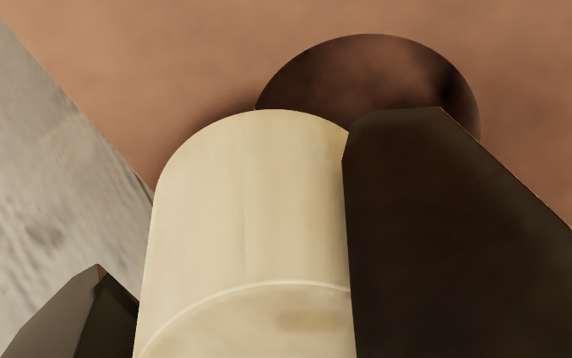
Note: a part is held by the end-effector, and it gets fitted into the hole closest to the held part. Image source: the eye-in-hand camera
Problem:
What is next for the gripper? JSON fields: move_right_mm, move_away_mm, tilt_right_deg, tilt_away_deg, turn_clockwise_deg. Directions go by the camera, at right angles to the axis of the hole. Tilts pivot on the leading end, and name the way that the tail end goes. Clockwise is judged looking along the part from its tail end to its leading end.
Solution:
{"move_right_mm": 12.4, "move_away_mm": -3.9, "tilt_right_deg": -1, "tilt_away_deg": -2, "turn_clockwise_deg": 0}
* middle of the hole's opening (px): (364, 140)
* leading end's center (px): (270, 209)
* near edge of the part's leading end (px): (256, 107)
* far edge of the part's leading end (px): (283, 298)
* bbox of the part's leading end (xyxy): [153, 107, 386, 299]
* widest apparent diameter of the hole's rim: 233 px
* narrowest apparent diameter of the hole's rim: 200 px
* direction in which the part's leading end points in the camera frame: [-0.03, -0.47, 0.88]
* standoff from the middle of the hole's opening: 7.1 mm
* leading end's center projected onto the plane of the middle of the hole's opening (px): (270, 177)
